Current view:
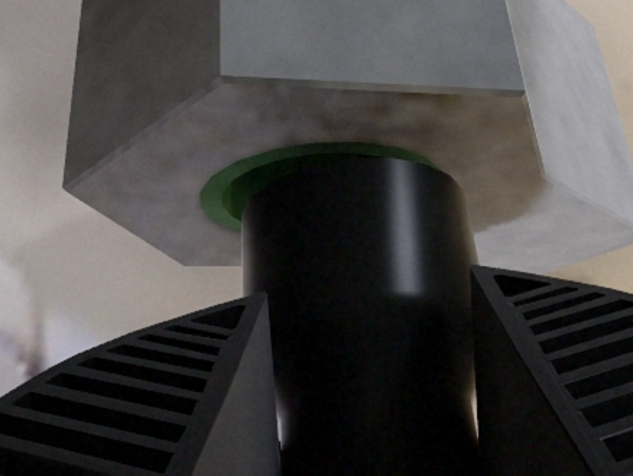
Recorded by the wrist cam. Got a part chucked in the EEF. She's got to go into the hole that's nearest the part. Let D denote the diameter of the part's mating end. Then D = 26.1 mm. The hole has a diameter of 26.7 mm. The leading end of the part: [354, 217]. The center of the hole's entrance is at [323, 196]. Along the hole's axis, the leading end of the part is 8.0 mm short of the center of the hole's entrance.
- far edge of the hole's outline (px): [327, 232]
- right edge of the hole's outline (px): [423, 188]
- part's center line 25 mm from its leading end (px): [379, 447]
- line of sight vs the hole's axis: 67 deg
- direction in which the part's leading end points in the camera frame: [-0.08, -0.78, 0.62]
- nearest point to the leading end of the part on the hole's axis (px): [327, 254]
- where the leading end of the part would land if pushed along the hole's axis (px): [348, 155]
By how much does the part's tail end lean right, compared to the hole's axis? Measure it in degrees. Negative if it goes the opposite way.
1
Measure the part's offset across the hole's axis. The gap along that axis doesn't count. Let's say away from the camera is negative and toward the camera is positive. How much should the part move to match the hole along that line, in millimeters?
-12 mm
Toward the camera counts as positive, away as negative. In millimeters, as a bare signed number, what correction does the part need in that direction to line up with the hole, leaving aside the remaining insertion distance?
-12
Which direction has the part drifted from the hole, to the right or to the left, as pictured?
It has drifted to the right.
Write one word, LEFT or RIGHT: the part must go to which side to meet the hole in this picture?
LEFT
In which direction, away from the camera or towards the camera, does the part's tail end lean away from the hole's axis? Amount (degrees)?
towards, 6 deg
